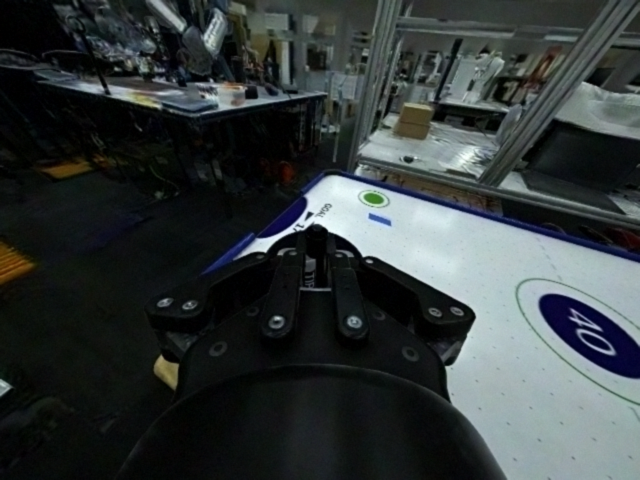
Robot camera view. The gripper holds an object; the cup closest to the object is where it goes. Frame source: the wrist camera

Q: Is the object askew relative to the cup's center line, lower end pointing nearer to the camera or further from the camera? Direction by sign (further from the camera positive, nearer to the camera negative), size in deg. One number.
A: -1
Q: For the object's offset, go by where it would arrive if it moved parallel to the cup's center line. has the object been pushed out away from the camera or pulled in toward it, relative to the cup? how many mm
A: pushed out away from the camera, 8.6 mm
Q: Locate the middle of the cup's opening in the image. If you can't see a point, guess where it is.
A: [315, 264]
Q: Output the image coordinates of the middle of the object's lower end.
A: [315, 252]
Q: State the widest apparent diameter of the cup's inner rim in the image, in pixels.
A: 102
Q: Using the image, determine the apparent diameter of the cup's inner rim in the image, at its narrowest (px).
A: 82
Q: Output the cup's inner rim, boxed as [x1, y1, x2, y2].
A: [263, 230, 365, 312]
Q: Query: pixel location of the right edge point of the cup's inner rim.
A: [365, 268]
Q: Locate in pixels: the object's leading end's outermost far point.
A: [316, 245]
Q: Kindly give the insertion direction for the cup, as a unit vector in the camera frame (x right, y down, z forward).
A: [-0.08, 0.71, 0.70]
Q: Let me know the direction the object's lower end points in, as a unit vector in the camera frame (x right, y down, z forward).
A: [-0.07, 0.73, 0.68]
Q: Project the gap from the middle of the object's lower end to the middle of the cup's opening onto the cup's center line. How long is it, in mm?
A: 4.9 mm
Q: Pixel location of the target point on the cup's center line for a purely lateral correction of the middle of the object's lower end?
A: [315, 260]
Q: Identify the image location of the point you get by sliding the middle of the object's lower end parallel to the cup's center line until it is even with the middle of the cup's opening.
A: [315, 256]
